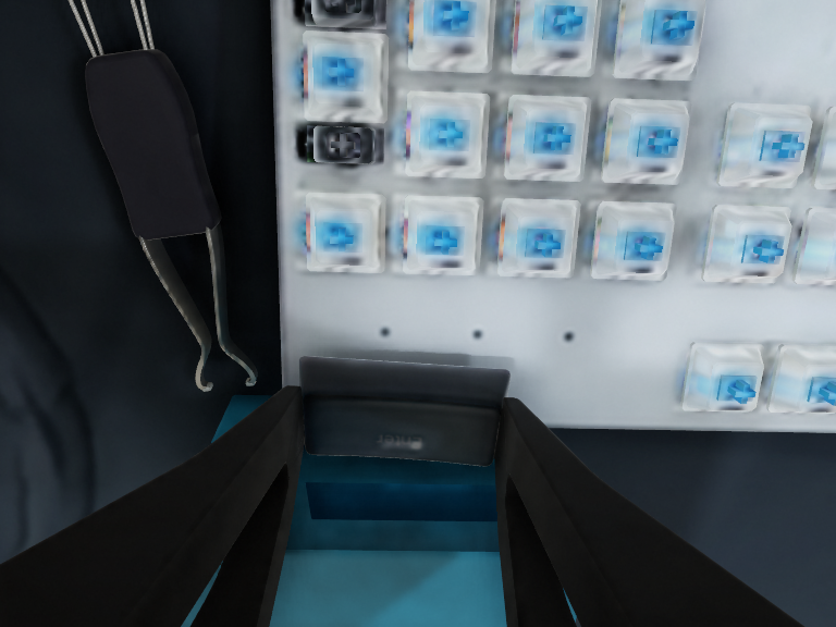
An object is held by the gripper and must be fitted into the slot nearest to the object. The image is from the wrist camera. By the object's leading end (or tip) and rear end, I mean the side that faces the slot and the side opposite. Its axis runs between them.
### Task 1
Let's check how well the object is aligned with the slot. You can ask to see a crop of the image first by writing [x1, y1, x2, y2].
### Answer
[120, 187, 560, 627]
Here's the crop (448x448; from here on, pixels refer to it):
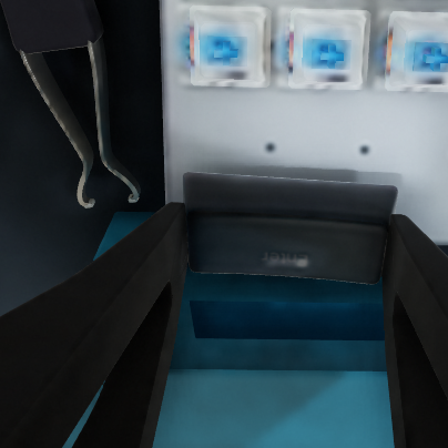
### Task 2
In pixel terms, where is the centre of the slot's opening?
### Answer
(290, 320)
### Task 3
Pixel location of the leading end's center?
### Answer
(285, 268)
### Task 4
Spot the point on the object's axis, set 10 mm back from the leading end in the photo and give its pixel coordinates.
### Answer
(287, 227)
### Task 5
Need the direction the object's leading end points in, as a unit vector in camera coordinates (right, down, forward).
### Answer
[-0.06, 0.89, 0.44]
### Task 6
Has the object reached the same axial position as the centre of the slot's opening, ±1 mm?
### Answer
no
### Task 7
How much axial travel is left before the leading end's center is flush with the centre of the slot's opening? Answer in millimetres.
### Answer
13.2 mm
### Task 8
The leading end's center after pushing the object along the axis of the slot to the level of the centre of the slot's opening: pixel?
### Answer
(283, 319)
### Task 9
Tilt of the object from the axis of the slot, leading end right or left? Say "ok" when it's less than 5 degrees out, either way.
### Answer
ok
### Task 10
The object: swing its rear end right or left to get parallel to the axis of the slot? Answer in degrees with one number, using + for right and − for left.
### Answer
-1
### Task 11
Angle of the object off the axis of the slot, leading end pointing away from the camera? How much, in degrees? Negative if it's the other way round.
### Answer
1
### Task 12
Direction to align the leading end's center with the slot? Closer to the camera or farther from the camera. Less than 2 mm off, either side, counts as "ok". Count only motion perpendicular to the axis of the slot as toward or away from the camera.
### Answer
ok
